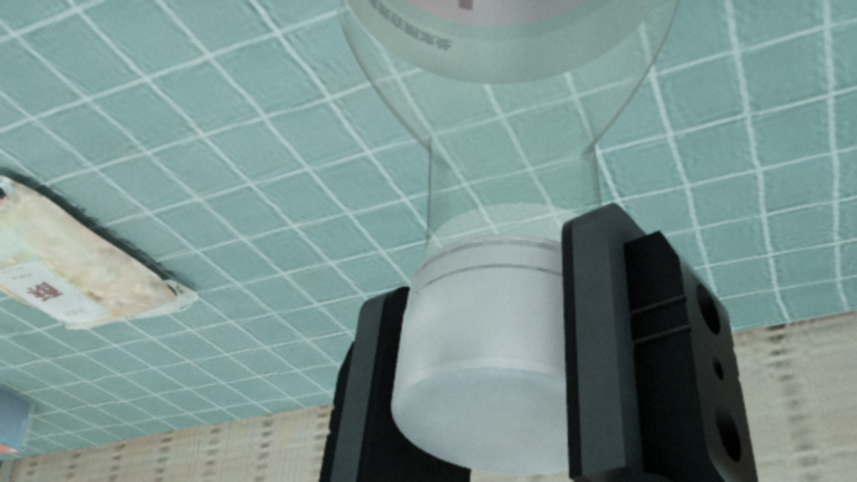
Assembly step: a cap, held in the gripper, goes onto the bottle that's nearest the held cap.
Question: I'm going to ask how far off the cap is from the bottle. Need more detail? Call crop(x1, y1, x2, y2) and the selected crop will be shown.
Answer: crop(310, 82, 710, 482)
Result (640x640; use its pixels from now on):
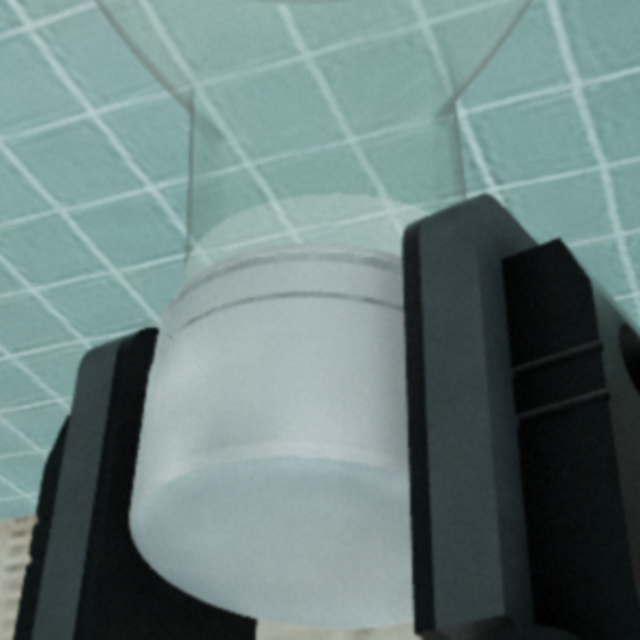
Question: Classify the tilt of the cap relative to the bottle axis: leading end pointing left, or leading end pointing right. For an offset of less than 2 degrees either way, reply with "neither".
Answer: Right
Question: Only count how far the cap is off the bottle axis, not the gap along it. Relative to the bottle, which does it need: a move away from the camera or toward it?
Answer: toward
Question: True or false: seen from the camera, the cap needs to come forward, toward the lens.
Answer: True
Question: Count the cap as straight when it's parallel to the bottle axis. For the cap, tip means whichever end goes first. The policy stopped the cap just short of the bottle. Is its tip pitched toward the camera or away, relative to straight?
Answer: Its tip is pitched away from the camera.
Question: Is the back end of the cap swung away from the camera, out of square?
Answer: No
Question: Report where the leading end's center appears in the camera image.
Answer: (324, 348)
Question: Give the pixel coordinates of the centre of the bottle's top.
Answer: (328, 277)
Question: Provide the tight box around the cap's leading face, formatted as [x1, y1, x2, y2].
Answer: [160, 241, 494, 436]
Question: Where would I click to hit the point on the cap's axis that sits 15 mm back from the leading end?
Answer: (315, 491)
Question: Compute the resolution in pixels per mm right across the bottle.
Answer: 11.1
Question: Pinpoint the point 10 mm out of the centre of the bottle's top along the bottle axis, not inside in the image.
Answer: (331, 375)
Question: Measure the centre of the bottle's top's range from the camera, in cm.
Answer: 11.8 cm
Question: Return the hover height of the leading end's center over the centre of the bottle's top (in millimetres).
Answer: 4
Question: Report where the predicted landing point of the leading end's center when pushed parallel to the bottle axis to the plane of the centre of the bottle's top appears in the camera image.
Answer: (323, 310)
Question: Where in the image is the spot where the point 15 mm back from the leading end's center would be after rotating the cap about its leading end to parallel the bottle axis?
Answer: (329, 500)
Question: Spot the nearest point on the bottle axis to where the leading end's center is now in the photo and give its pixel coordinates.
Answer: (329, 317)
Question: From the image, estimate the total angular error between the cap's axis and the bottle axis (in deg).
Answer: 7.8
